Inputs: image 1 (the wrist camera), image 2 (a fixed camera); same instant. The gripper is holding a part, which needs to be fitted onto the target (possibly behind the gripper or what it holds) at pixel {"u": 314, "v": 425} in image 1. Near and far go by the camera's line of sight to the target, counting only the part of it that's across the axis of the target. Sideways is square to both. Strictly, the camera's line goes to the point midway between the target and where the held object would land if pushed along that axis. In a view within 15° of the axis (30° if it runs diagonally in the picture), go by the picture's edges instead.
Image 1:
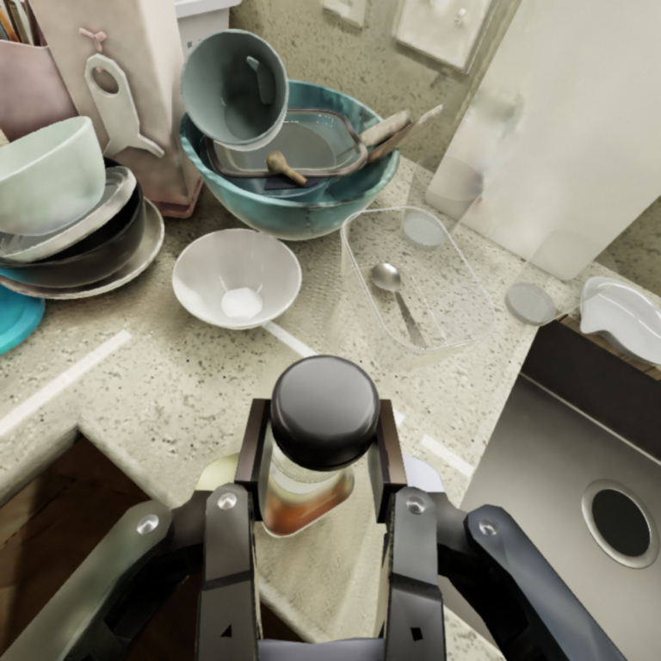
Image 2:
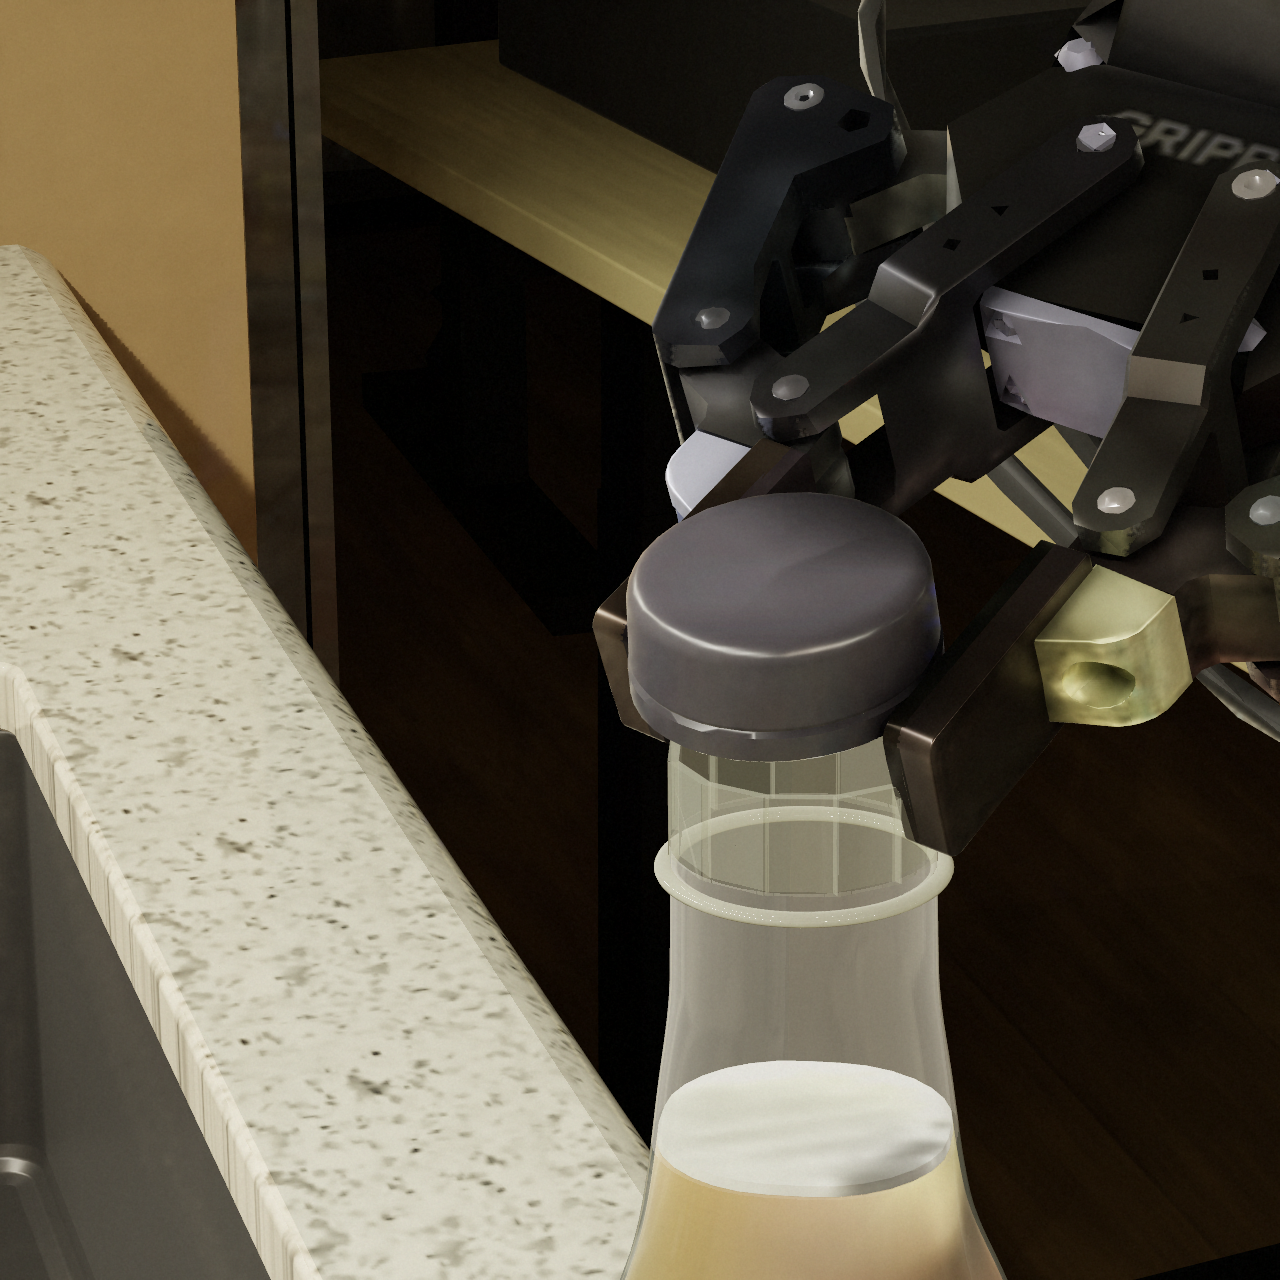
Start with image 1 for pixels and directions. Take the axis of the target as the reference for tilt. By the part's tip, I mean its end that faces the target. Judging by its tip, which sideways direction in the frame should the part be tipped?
Left
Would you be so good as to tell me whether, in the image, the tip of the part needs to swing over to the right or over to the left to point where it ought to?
It needs to swing 9° over to the left.
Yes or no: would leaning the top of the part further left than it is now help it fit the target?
no
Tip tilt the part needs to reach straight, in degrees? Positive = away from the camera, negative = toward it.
+11°
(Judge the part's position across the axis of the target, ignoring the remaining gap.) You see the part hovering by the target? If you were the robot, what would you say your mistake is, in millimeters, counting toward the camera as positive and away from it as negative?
-0.9 mm
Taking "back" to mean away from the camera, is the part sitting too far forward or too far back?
too far back
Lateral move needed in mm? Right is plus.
-2.0 mm
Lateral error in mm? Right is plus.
2.0 mm
